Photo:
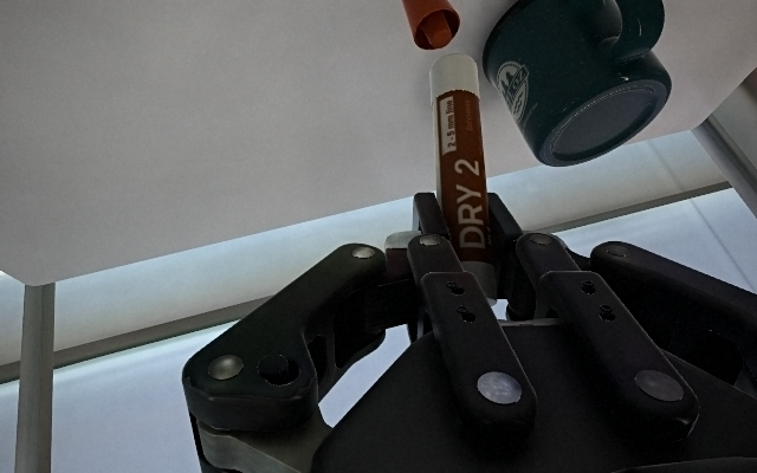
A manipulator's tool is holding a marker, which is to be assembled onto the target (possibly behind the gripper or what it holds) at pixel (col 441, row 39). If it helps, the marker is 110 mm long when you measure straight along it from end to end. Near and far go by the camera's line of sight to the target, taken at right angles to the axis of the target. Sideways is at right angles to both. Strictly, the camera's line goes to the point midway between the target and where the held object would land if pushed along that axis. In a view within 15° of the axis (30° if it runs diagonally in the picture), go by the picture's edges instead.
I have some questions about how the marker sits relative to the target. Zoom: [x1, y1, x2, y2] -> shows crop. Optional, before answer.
[380, 10, 520, 150]
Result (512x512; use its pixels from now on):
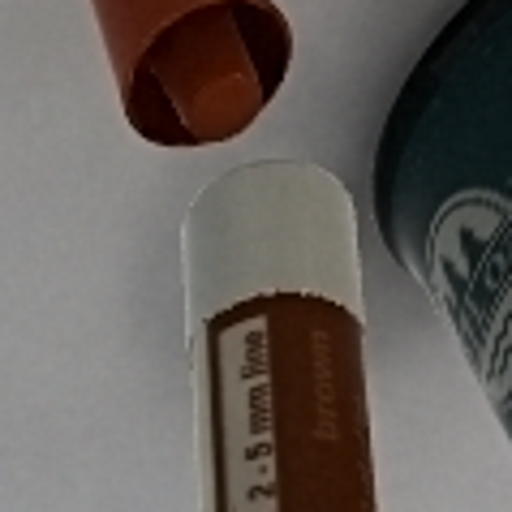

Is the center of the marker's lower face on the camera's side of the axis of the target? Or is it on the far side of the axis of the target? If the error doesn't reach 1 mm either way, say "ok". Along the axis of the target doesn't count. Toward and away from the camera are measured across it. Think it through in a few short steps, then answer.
Leading end at [267, 217], target at [225, 110]
Gap along the axis ≈ 10.5 mm
Pushed straight on, it lands at [232, 147]
Its miss has a component of 35.7 px away from the camera
Scale that way ≈ 6.7 px/mm
Offset = 35.7 / 6.7 = 5.3 mm
So: Far side

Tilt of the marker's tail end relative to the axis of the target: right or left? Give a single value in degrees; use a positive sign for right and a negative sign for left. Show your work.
Leading end at [267, 217]
30 mm back along its center line: [285, 460]
If it were straight, that would be at [375, 436]
The difference has a component of 91.0 px left
At about 10.66 px/mm, that's 91.0 / 10.66 = 8.5 mm
Its tail end leans asin(8.5 / 30) = 16° that way, so its leading end points right
So: -16

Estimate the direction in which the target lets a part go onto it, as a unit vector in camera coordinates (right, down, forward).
[-0.28, -0.86, 0.43]

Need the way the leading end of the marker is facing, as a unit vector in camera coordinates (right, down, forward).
[0.00, -0.93, 0.38]
